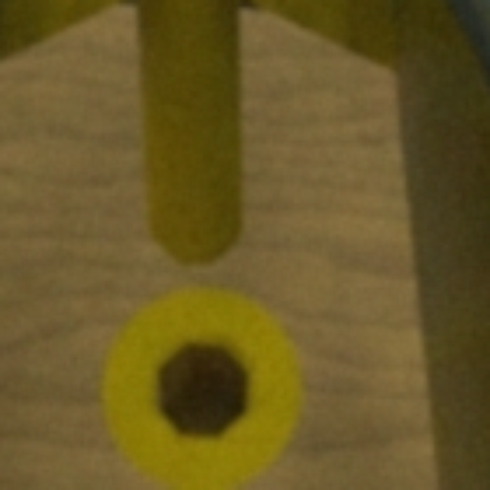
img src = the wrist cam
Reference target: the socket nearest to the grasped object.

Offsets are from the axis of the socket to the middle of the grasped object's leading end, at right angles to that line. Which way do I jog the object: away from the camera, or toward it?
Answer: toward

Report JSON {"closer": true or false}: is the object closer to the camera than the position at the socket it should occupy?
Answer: {"closer": false}

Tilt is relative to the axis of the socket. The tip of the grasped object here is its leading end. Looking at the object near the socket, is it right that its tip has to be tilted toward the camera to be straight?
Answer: No

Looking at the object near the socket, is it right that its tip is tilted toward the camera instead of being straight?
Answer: Yes

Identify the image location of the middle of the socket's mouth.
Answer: (201, 385)

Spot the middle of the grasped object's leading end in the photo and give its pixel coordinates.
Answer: (196, 237)

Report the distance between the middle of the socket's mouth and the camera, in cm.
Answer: 20.9 cm

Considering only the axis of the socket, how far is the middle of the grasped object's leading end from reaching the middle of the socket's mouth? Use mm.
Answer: 31.9 mm

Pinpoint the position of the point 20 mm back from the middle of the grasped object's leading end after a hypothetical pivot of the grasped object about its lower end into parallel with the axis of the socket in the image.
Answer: (192, 141)

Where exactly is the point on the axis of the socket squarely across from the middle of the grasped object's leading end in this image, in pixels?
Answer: (195, 261)

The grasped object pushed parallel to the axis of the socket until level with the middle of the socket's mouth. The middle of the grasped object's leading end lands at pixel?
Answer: (203, 362)
